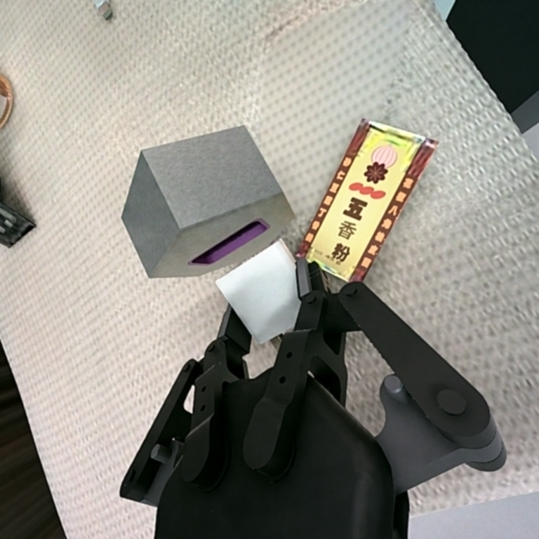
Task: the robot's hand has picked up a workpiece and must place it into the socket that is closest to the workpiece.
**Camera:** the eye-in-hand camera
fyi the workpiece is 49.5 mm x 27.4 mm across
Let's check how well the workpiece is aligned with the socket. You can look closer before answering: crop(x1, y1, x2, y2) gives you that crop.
crop(140, 170, 340, 370)
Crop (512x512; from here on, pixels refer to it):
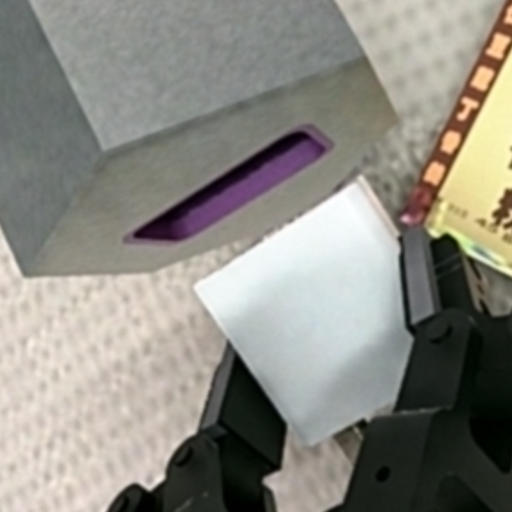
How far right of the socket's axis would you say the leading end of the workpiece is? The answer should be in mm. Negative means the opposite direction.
6.3
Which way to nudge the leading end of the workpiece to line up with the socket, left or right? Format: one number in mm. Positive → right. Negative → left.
-6.3
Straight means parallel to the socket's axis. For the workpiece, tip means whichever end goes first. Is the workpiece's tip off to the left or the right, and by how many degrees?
The left, 6°
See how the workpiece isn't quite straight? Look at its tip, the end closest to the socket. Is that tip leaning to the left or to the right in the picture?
Left
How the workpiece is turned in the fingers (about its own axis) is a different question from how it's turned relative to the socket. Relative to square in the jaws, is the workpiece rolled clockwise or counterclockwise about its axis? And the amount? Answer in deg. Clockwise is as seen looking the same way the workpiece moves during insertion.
10 deg clockwise
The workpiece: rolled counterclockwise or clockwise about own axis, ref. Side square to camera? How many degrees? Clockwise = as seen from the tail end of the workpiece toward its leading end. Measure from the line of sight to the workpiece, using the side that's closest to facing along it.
14 deg counterclockwise
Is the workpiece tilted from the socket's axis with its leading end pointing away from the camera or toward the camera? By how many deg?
14 deg toward
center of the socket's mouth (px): (233, 191)
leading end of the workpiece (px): (279, 228)
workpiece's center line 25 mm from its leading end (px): (331, 307)
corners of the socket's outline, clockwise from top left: (124, 238), (298, 126), (330, 151), (183, 242)
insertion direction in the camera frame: [-0.47, -0.87, 0.13]
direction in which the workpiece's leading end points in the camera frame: [-0.54, -0.83, -0.12]
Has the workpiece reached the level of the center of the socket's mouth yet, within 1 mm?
no
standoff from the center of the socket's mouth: 14.3 mm
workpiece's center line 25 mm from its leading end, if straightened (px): (324, 313)
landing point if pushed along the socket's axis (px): (254, 181)
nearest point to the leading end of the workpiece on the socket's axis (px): (258, 239)
